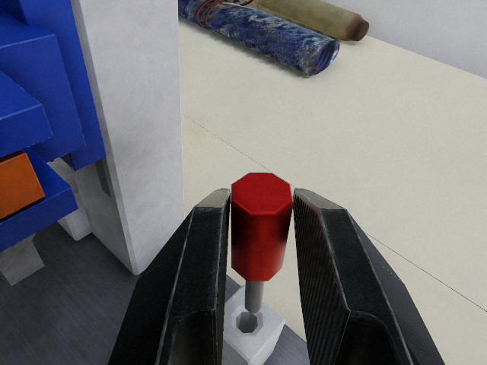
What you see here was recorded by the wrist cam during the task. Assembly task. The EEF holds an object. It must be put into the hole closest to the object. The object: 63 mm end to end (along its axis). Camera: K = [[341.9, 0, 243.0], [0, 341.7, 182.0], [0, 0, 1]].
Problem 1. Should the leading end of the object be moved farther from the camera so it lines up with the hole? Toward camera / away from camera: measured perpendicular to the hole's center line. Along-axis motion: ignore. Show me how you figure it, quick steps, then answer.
Lower end at x=252, y=311, hole at x=247, y=320
Gap along the axis ≈ 17.9 mm
Pushed straight in, it lands at x=247, y=330
Its miss has a component of 10.4 px closer to the camera
Scale that way ≈ 2.4 px/mm
Offset = 10.4 / 2.4 = 4.3 mm
Answer: yes
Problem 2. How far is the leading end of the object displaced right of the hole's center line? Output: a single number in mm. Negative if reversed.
+1.1
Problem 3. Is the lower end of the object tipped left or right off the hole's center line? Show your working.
Lower end at x=252, y=311
50 mm back along its center line: x=259, y=224
If it were straight, that would be at x=274, y=226
The difference has a component of 15.2 px left
At about 3.74 px/mm, that's 15.2 / 3.74 = 4.1 mm
Its top leans asin(4.1 / 50) = 5° that way, so its lower end points right
Answer: right
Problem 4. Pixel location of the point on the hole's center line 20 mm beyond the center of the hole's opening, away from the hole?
x=253, y=296
